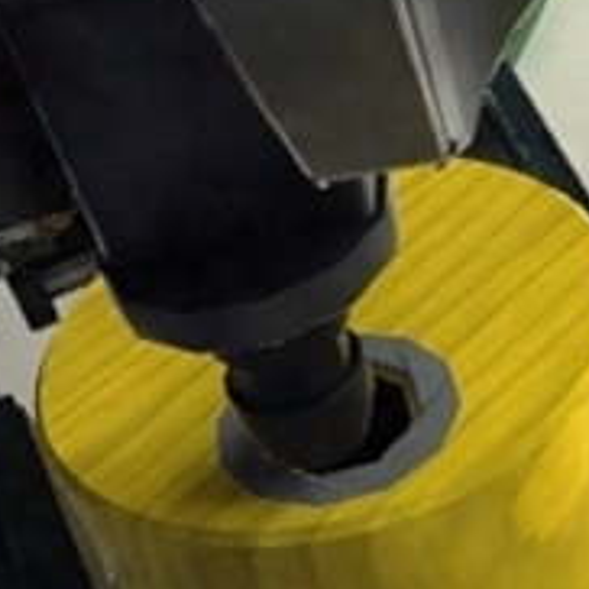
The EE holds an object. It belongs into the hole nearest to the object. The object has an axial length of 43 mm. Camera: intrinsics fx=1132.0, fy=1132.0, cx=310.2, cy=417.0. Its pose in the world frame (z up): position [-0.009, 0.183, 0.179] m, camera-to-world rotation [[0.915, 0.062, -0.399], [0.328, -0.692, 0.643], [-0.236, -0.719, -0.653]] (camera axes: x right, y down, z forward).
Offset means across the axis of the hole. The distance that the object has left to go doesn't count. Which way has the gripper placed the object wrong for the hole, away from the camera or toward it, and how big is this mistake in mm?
Toward the camera, 2.9 mm.
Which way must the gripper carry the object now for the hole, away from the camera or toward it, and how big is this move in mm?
Away from the camera, 2.9 mm.
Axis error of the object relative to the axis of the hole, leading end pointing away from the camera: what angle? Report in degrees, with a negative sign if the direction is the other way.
1
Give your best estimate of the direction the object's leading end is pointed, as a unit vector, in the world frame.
[0.00, 0.02, -1.00]
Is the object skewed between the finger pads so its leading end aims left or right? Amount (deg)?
1° right
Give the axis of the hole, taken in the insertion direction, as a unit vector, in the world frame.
[0.00, 0.00, -1.00]
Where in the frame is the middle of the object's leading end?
[315, 431]
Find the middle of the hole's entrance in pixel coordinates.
[335, 413]
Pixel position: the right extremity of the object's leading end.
[372, 412]
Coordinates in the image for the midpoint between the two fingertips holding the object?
[241, 164]
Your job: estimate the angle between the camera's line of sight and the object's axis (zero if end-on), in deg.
47
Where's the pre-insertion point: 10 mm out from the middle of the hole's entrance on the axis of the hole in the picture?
[309, 327]
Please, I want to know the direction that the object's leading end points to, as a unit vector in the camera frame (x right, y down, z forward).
[0.24, 0.70, 0.67]
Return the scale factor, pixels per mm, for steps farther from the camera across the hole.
7.3
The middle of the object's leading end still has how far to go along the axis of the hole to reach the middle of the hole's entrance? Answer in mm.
1.3 mm
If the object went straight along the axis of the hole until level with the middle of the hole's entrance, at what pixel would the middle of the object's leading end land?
[319, 441]
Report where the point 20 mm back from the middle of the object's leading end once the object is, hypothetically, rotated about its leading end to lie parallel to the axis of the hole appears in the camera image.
[253, 242]
